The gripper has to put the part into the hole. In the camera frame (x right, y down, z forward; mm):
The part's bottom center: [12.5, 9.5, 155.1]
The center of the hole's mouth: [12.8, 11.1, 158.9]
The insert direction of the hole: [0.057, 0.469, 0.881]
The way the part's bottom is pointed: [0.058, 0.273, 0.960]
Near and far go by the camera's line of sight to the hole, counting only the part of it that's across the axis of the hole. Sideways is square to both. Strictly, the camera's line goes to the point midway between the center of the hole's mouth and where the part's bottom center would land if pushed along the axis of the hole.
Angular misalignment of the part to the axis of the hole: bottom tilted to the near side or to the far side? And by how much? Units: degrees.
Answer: Far side, 12°
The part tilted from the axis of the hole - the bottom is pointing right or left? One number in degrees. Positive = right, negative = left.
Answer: -1
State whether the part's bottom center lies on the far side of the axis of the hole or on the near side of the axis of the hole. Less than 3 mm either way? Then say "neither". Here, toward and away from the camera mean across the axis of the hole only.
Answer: neither
